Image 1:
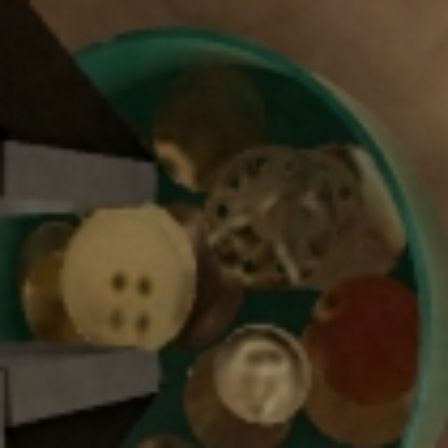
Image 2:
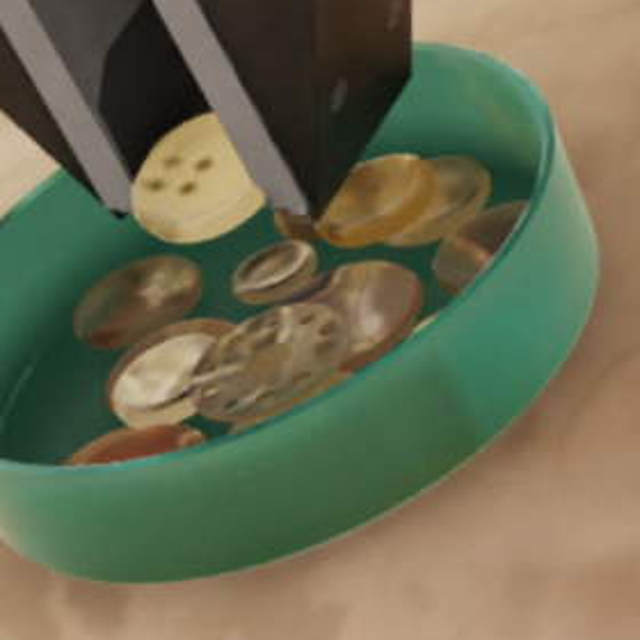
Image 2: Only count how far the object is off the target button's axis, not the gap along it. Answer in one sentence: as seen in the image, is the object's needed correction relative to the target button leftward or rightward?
Its needed correction is rightward.
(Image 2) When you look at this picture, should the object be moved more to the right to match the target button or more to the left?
right
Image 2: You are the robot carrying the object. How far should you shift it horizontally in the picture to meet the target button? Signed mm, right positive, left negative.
+6.0 mm
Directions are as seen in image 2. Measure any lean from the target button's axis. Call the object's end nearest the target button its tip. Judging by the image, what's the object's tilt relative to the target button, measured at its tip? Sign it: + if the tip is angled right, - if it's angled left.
7.7°
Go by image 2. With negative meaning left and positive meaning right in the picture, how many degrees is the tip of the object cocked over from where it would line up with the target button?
7.7°
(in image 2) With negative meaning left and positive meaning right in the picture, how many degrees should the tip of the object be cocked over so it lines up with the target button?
-7.7°
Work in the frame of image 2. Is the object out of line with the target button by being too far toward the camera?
Yes
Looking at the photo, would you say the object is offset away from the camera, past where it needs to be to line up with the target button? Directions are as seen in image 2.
No
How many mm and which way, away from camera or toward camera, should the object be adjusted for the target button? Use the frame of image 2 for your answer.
6.8 mm away from the camera.
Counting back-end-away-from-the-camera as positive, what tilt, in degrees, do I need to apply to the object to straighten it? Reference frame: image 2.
9.4 degrees
